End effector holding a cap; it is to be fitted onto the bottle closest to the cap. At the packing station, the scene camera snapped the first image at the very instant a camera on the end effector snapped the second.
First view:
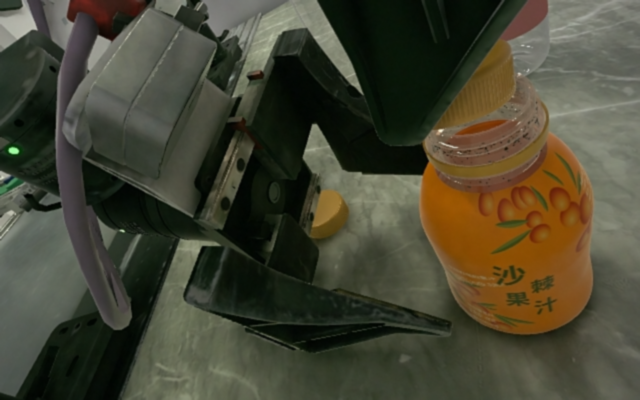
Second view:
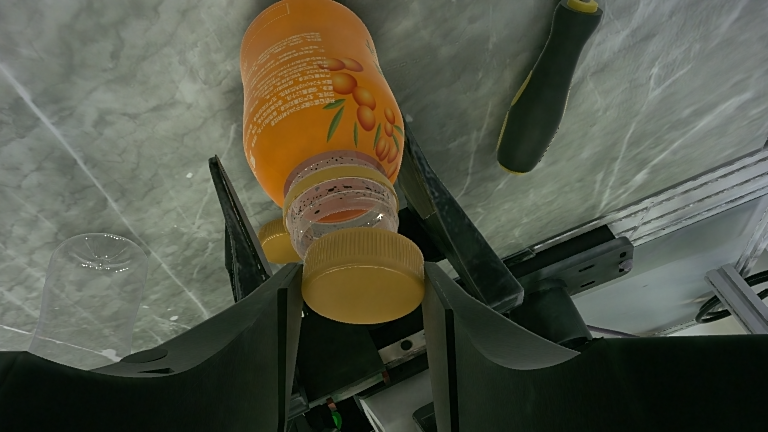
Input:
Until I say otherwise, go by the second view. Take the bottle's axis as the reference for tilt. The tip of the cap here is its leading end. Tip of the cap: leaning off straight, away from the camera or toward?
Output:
Away

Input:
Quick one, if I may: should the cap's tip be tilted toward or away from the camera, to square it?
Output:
Toward

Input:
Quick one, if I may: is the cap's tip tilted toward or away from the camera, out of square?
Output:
Away

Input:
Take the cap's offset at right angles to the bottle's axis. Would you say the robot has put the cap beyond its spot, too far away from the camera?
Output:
Yes

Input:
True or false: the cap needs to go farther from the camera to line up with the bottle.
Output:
False

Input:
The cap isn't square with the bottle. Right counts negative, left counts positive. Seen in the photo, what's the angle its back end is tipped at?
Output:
12°

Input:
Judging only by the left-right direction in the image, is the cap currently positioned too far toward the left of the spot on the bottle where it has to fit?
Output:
No
